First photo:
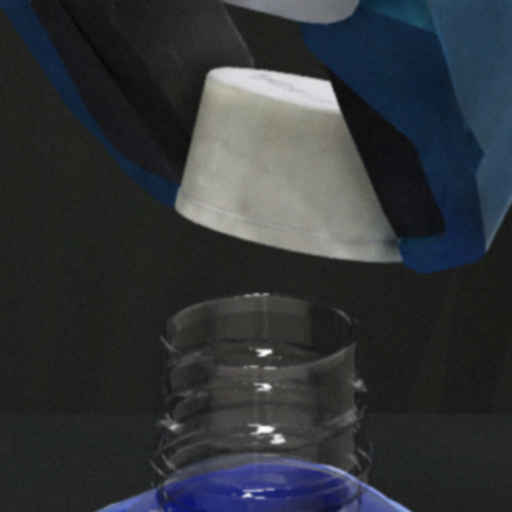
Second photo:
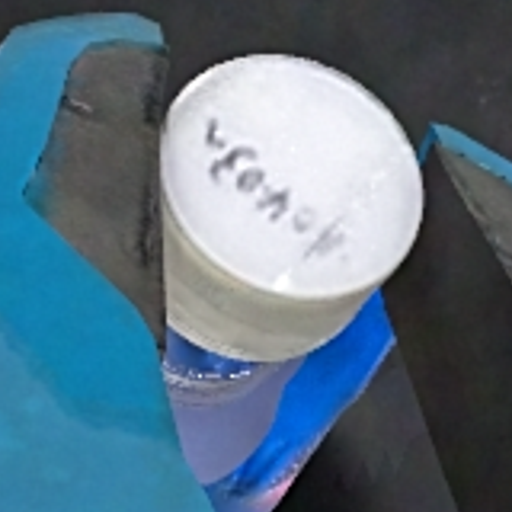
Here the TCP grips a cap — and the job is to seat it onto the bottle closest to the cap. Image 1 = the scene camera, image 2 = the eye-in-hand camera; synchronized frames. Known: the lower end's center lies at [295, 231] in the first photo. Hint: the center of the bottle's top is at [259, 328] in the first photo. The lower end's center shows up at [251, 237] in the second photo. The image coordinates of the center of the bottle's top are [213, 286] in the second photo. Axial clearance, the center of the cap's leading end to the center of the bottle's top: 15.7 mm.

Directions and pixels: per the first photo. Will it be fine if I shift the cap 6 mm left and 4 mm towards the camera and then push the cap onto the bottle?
No. Tilt the cap's upper end 12 degrees left and 11 degrees towards the camera, pivoting on its lower end. Then make that move, and push it straight on.
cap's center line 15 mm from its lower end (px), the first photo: [313, 142]
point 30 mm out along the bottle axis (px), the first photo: [258, 157]
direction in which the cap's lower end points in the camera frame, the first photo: [-0.20, 0.95, 0.22]
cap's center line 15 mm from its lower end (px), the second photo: [278, 195]
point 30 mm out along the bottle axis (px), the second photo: [234, 258]
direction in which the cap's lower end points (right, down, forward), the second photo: [-0.28, 0.47, 0.84]
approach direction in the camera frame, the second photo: [-0.16, 0.25, 0.96]
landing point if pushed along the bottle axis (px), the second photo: [239, 253]
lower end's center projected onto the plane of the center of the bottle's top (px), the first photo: [295, 318]
